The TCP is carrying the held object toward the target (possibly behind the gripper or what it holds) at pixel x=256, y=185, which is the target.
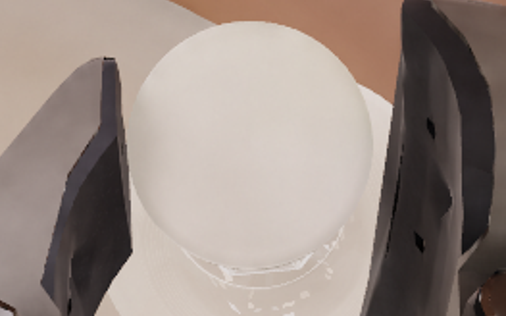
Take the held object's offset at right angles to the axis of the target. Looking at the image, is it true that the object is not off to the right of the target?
Yes

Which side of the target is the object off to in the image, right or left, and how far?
Left, 1 mm

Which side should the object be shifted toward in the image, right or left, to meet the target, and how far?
Right, 1 mm

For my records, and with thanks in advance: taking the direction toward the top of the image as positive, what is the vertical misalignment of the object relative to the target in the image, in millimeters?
+4 mm

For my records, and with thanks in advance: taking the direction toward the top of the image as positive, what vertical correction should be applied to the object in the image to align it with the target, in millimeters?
-4 mm
